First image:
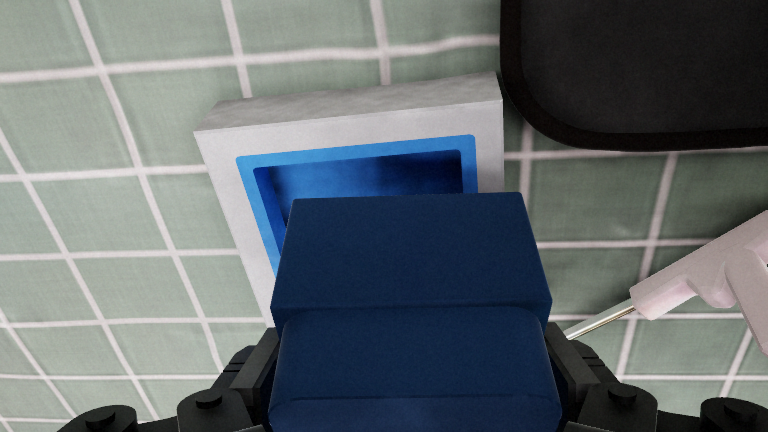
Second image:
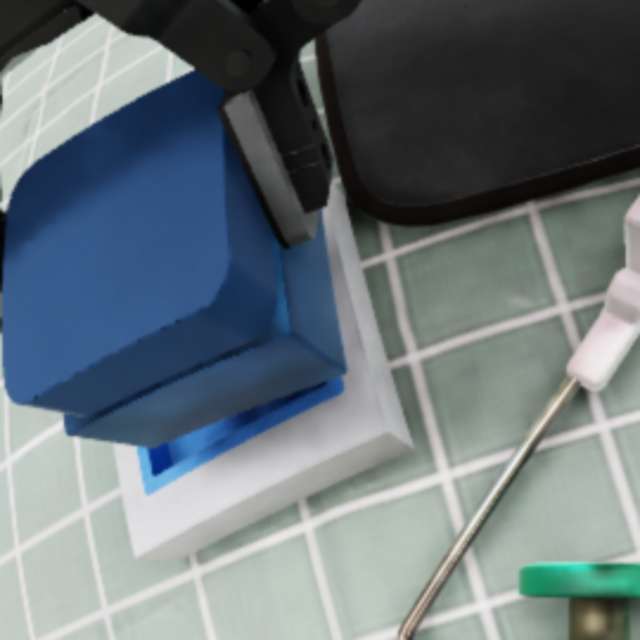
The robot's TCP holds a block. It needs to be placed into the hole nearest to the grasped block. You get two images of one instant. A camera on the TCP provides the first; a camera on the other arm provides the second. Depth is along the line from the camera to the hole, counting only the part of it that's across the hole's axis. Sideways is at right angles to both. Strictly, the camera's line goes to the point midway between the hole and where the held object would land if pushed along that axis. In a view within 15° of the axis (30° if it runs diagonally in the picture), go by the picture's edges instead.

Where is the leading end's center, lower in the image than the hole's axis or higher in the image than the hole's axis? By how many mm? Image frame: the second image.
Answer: Higher, 9.4 mm
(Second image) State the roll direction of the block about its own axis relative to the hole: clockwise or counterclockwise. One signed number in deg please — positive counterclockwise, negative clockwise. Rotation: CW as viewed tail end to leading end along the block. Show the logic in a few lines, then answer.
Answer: Across its leading end, its midline runs from (138, 346) to (330, 265)
Matched to the hole, that would run from (139, 356) to (328, 255)
So it's rolled about 6° clockwise
Final answer: -6
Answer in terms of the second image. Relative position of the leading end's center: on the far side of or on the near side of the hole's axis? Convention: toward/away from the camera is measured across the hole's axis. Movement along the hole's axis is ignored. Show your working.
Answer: The second image: leading end at (227, 305), hole at (215, 337)
The first image: leading end at (408, 272), hole at (369, 242)
Let g be the gap along the axis, d the offset away from the second image's camera, and s the offset downward in the second image
s ≈ -9.4 mm
In the second image it looks 2.1 mm out along the axis: 0.66 g + 0.75 d + 0.03 s = 2.1
In the first image it looks 7.5 mm out along the axis: 0.62 g - 0.48 d + 0.62 s = 7.5
Solving: g = 14.2 mm, d = -9.4 mm
Final answer: Near side
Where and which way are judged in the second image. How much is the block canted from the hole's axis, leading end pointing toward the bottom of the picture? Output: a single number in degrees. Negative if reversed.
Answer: -2
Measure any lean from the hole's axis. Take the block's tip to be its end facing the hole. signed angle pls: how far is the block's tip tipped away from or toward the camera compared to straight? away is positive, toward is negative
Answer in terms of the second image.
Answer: +7°
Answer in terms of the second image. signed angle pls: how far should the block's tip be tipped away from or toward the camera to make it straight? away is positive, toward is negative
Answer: -7°
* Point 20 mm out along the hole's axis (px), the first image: (363, 282)
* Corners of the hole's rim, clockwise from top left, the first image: (251, 167), (460, 148), (471, 306), (299, 315)
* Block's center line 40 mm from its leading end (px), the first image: (411, 388)
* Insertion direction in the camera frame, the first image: [0.07, -0.57, 0.82]
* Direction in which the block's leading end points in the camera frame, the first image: [0.01, -0.66, 0.75]
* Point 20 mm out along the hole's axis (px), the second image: (177, 314)
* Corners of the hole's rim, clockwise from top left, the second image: (129, 303), (289, 208), (327, 384), (153, 478)
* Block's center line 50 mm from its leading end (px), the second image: (124, 240)
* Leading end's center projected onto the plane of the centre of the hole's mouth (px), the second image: (251, 323)
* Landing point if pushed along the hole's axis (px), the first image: (409, 244)
